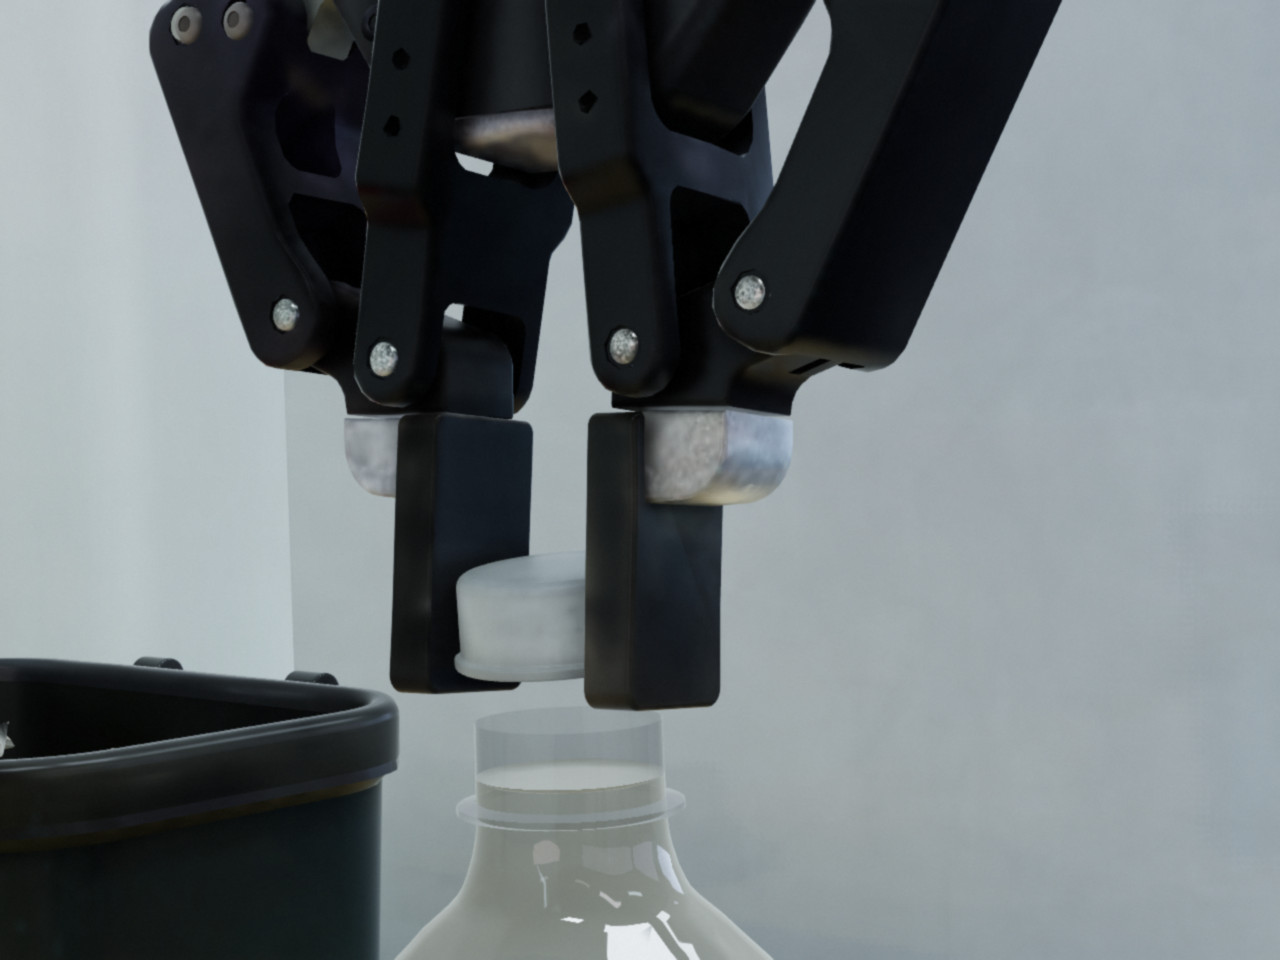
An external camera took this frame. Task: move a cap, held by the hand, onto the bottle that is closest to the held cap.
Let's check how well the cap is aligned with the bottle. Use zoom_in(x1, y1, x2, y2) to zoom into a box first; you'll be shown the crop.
zoom_in(370, 500, 680, 810)
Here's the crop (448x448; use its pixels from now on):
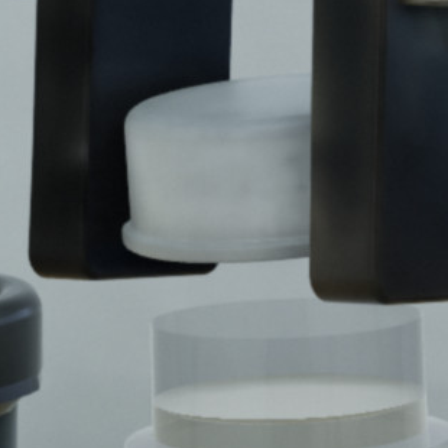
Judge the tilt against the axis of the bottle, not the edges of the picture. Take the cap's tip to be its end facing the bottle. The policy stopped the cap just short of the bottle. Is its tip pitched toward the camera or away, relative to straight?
Its tip is pitched away from the camera.
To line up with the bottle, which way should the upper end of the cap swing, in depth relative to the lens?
Away from the lens
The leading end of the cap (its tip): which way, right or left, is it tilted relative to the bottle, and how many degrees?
Right, 3°
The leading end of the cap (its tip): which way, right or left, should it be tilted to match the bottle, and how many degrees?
Left, 3°
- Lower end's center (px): (281, 227)
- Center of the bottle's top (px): (289, 395)
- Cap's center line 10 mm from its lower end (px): (272, 121)
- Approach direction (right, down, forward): [0.03, 1.00, 0.04]
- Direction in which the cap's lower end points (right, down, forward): [0.09, 0.99, 0.13]
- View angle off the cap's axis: 79 degrees
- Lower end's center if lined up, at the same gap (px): (284, 227)
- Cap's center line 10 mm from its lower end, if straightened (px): (278, 119)
